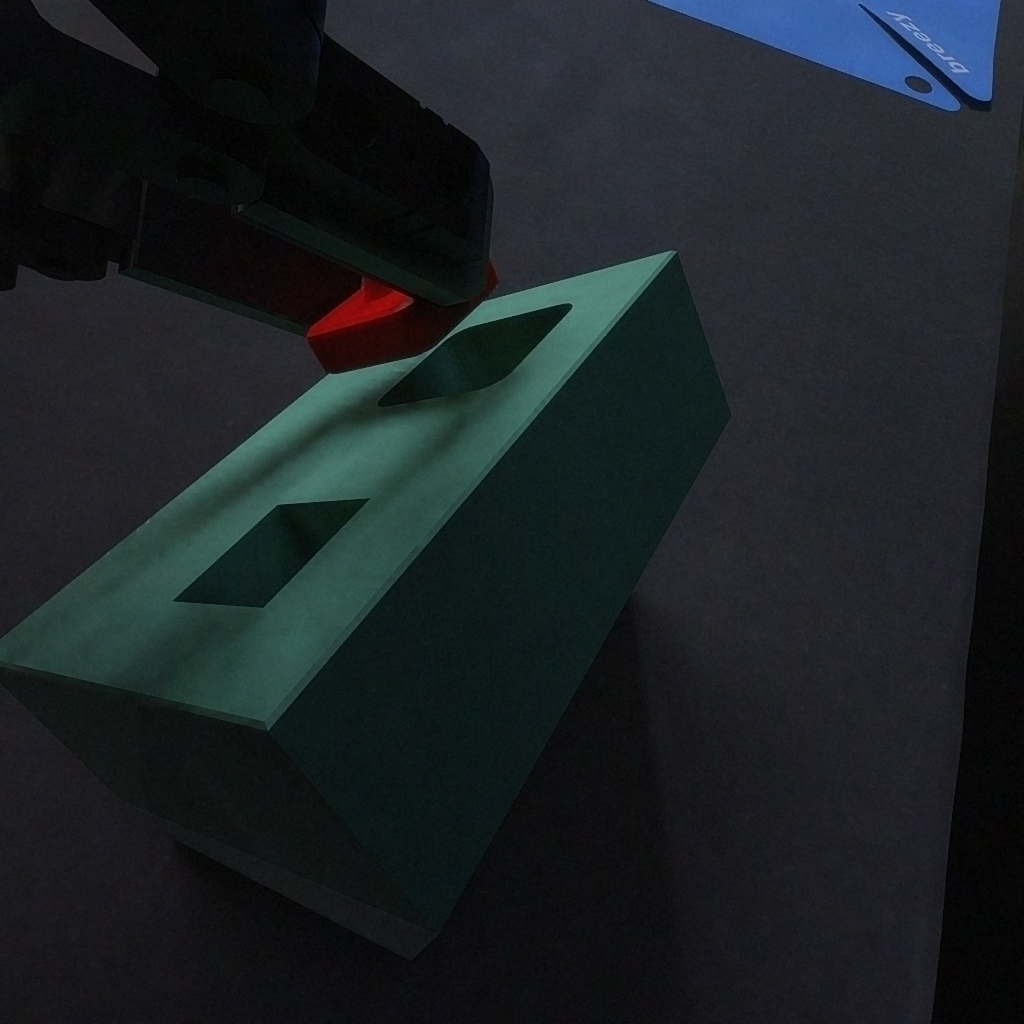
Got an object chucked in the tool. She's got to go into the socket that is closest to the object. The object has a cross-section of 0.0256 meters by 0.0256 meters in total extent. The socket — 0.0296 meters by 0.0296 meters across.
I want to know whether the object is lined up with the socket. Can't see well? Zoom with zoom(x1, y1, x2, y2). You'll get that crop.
zoom(190, 160, 650, 620)
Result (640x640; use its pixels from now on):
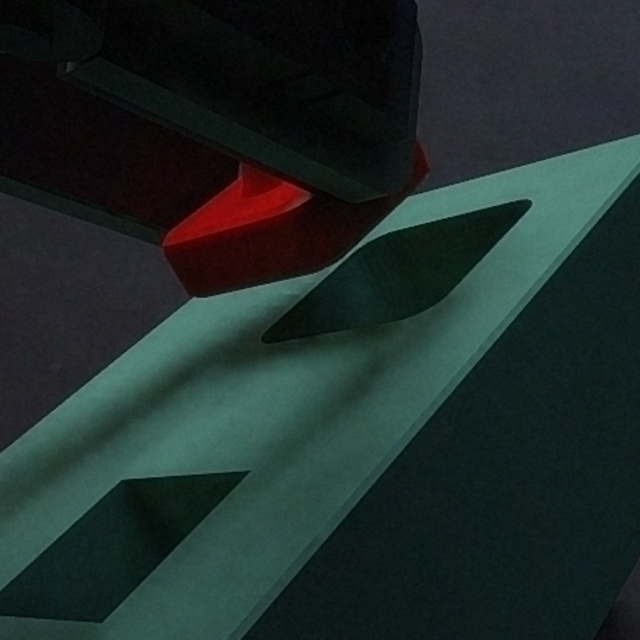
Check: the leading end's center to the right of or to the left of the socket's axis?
left
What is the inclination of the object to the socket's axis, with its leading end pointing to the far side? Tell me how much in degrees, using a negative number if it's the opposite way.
1
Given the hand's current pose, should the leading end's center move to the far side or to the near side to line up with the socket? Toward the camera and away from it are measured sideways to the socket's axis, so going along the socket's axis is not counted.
far side
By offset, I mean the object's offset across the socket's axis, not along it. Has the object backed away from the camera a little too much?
No
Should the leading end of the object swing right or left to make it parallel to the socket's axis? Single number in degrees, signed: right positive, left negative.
0
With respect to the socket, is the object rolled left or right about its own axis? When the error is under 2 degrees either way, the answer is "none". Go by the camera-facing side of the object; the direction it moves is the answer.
none
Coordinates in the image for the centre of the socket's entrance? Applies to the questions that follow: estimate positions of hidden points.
(395, 270)
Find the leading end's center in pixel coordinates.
(312, 236)
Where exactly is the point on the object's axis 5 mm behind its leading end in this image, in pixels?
(292, 199)
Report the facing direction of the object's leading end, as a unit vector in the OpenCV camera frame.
[0.41, 0.78, 0.47]
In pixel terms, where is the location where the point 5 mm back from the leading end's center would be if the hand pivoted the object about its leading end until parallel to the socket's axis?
(292, 198)
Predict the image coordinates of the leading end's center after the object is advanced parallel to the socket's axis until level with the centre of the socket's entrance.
(345, 299)
